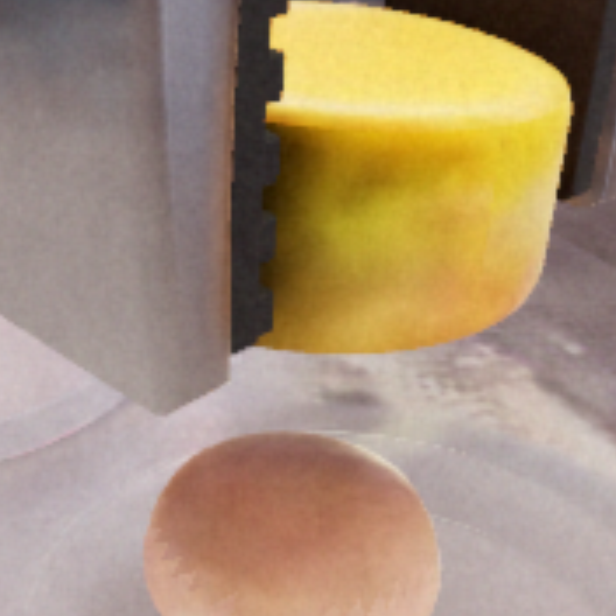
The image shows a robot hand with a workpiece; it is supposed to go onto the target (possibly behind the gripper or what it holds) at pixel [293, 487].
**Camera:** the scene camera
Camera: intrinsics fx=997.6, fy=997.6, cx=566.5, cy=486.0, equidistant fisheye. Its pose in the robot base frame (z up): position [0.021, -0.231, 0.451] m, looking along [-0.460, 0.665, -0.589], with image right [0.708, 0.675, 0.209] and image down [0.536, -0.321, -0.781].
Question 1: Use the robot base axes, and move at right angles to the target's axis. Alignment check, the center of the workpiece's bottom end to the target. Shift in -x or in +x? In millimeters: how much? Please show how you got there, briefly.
Move right ≈ -0.6 mm, along [0.59, 0.81, 0.00]
Move away from the camera ≈ -3.6 mm, along [-0.81, 0.59, 0.00]
x: -0.6 × 0.59 + -3.6 × -0.81 = 2.6 mm
So: 2.6 mm +x

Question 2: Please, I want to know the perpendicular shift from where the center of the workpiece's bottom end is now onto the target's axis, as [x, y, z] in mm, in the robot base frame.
[2.5, -2.6, 0.0]

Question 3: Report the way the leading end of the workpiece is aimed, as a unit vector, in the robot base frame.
[-0.01, 0.00, -1.00]

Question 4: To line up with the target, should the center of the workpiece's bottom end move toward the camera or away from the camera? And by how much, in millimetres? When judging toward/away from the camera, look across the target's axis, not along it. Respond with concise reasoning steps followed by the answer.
Leading end at (320, 242), target at (293, 487)
Gap along the axis ≈ 19.2 mm
Pushed straight on, it lands at (302, 460)
Its miss has a component of 27.8 px away from the camera
Scale that way ≈ 7.75 px/mm
Offset = 27.8 / 7.75 = 3.6 mm
So: 3.6 mm toward

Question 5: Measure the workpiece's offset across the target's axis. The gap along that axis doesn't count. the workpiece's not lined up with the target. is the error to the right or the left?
to the right

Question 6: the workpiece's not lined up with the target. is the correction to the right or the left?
to the left

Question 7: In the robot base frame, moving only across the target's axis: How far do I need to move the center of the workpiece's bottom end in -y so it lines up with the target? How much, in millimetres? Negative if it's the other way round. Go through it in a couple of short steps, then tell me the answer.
Move right ≈ -0.6 mm, along [0.59, 0.81, 0.00]
Move away from the camera ≈ -3.6 mm, along [-0.81, 0.59, 0.00]
y: -0.6 × 0.81 + -3.6 × 0.59 = -2.6 mm
So: 2.6
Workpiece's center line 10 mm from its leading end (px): (336, 108)
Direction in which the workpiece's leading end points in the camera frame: [-0.22, 0.78, 0.59]
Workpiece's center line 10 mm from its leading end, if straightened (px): (335, 107)
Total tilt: 1 deg
